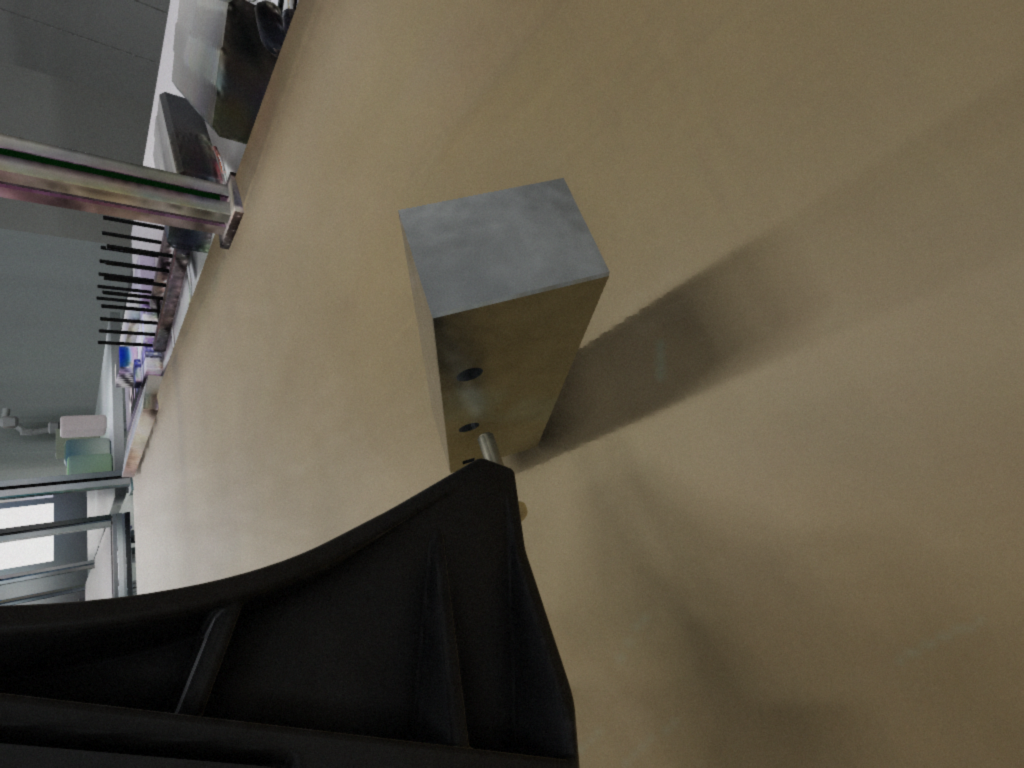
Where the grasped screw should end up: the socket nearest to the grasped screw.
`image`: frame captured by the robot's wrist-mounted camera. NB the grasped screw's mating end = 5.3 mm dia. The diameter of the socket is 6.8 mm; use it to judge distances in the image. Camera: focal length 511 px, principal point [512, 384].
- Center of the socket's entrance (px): [469, 427]
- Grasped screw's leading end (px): [484, 435]
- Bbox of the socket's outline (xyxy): [458, 422, 479, 432]
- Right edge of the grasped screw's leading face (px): [492, 433]
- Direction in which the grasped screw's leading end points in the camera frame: [-0.32, -0.79, 0.52]
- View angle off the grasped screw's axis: 63°
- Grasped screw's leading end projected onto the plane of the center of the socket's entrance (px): [480, 422]
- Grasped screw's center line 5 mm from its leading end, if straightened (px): [489, 450]
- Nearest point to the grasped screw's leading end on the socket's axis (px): [473, 440]

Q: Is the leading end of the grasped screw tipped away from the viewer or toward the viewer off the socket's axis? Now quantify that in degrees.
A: Away, 10°

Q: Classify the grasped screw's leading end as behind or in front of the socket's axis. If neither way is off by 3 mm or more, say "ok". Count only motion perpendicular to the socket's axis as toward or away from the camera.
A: ok
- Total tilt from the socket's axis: 10°
